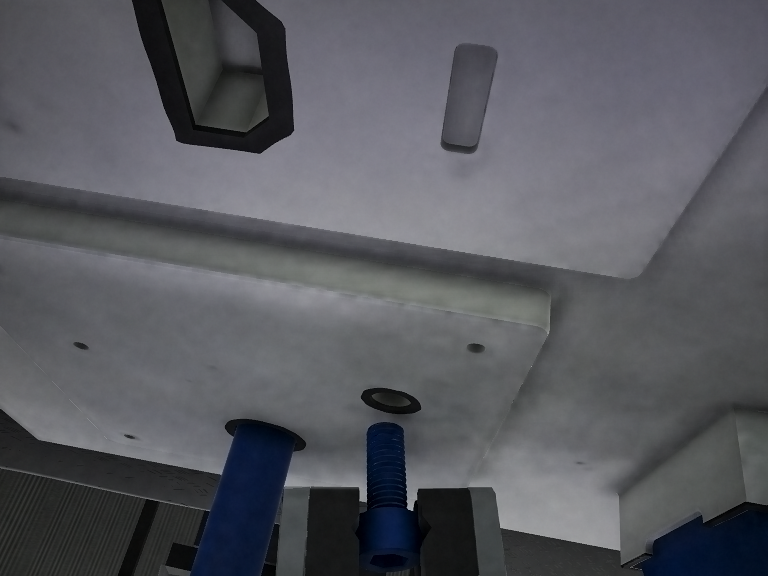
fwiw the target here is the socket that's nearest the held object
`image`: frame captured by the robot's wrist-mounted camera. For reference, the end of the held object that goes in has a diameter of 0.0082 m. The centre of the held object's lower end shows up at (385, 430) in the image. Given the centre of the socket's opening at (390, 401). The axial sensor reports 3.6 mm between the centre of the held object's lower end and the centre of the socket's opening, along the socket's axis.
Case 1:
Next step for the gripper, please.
Tilt the held object's tail end 11° left and 10° farther from the camera, pivoting on its leading end. Move the held object 7.7 mm closer to the camera. Then push it straight in.
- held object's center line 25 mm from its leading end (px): (388, 545)
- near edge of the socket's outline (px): (392, 393)
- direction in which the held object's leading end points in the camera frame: [-0.02, -0.73, 0.68]
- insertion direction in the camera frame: [0.17, -0.82, 0.54]
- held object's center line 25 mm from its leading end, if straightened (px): (363, 550)
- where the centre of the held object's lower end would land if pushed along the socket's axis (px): (388, 415)
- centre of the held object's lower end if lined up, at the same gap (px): (387, 417)
